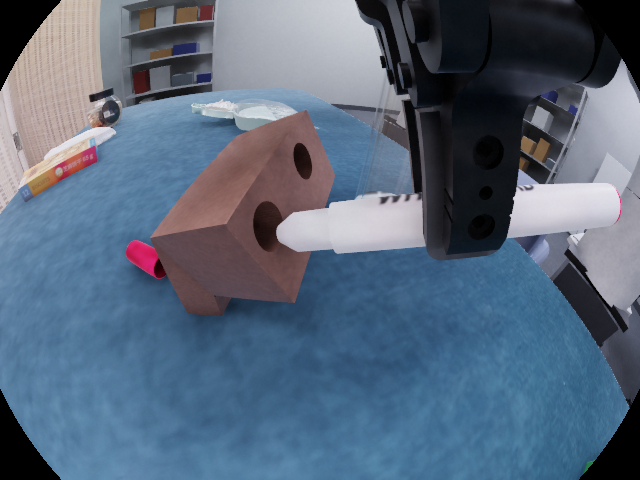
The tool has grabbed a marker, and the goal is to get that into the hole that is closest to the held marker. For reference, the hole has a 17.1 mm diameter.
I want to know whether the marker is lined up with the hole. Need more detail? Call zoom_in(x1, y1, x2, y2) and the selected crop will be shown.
zoom_in(200, 100, 440, 340)
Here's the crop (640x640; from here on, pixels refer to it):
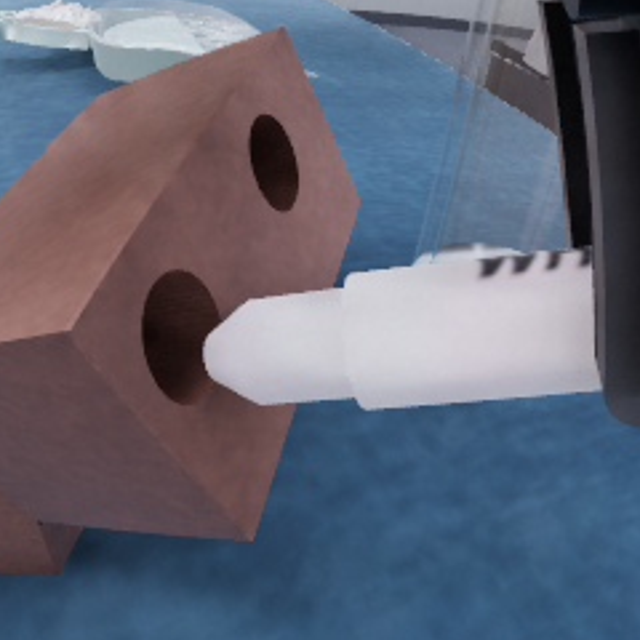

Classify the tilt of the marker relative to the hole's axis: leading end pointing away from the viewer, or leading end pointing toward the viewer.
toward

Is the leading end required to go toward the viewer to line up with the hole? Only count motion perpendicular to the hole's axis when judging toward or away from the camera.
yes

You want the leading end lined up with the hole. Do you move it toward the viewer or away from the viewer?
toward

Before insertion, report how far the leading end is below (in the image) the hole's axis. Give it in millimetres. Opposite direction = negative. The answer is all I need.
2.9
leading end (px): [214, 357]
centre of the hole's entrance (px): [186, 337]
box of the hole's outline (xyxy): [141, 270, 223, 406]
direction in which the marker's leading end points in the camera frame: [-0.95, 0.09, 0.30]
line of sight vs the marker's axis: 63°
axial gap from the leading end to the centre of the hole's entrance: 2.1 mm
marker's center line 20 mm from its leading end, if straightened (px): [361, 342]
